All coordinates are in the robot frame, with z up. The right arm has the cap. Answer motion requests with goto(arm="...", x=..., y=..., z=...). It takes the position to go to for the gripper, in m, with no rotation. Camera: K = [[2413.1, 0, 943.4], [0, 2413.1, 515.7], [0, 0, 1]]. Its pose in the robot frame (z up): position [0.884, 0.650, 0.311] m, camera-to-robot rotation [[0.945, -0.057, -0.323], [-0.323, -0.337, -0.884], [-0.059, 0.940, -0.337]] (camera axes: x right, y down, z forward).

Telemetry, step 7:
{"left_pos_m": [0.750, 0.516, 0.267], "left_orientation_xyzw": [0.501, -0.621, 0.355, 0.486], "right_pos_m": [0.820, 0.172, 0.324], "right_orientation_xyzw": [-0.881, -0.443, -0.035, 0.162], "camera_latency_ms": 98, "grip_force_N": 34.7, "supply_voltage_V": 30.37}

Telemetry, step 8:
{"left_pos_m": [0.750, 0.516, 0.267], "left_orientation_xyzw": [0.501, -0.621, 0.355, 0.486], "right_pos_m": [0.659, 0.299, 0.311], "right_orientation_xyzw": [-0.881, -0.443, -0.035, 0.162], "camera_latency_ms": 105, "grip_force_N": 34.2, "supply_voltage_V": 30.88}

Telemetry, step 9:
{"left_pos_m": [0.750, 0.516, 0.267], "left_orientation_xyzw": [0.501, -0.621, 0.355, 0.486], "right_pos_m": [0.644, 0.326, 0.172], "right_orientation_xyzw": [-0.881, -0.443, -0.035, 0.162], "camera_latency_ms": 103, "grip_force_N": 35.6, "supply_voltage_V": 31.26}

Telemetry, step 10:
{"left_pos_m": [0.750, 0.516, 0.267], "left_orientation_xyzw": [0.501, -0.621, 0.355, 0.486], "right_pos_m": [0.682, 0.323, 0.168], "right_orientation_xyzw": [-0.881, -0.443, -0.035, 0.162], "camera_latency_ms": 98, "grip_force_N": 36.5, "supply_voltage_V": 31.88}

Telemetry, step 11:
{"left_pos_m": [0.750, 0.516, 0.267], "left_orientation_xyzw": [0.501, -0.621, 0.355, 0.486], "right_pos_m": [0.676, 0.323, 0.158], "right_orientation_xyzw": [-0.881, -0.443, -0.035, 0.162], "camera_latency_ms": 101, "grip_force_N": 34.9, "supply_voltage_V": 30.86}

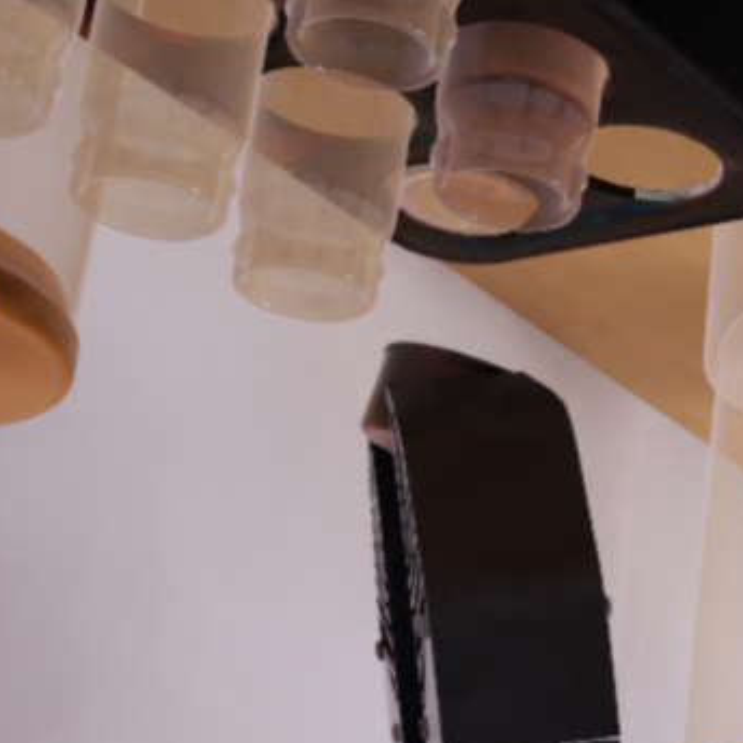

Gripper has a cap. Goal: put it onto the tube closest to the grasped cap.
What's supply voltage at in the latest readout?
30.86 V
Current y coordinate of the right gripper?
0.323 m
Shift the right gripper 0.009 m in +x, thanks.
goto(arm="right", x=0.685, y=0.323, z=0.158)
